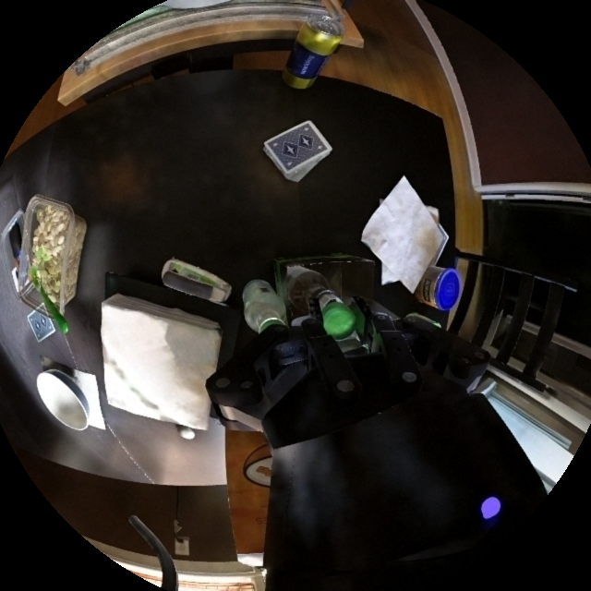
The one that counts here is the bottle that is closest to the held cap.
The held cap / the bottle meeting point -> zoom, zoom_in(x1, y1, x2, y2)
zoom_in(270, 270, 370, 370)
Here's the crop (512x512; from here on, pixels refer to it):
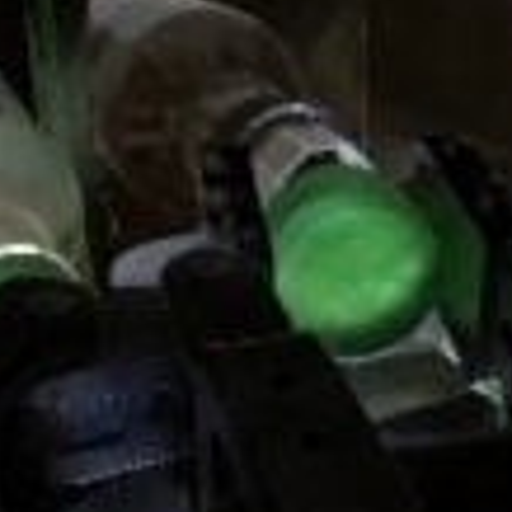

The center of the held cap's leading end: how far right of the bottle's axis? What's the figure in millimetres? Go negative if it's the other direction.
-10.2

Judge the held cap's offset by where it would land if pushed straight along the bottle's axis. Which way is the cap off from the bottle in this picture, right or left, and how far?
Left, 10.2 mm

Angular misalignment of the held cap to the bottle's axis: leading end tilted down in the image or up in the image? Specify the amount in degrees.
down, 2°

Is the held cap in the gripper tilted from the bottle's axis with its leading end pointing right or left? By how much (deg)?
right, 15°

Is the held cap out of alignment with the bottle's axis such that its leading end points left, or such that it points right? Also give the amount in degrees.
right, 15°

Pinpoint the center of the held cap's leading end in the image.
(336, 245)

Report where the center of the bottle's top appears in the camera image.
(325, 196)

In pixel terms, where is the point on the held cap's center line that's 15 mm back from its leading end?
(354, 279)

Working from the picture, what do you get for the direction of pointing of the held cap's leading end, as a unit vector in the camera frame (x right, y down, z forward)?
[0.01, -0.22, 0.97]

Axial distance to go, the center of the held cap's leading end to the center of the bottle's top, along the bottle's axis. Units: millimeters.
26.6 mm

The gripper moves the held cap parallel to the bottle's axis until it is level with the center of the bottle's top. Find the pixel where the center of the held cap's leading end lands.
(272, 194)

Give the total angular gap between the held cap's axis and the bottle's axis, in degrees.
15°
